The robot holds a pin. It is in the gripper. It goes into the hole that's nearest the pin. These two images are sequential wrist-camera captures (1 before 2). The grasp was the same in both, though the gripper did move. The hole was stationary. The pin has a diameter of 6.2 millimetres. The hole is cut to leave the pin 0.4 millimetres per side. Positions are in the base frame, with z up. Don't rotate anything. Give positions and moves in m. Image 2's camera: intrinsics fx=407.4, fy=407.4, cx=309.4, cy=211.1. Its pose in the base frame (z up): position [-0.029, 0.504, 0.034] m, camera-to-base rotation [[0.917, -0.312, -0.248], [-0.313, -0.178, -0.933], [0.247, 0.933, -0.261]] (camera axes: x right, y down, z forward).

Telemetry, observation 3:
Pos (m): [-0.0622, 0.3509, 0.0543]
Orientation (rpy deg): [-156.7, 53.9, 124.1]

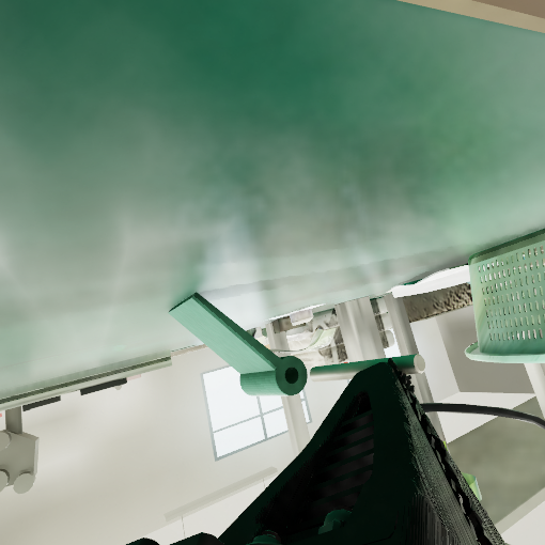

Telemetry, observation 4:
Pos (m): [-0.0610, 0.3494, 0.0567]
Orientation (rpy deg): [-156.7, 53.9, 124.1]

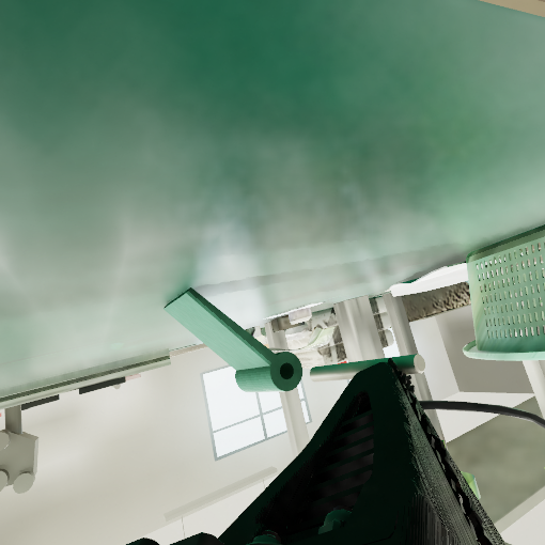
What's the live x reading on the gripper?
-0.0610
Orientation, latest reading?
[-156.7, 53.9, 124.1]
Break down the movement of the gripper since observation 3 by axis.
[0.0012, -0.0015, 0.0024]
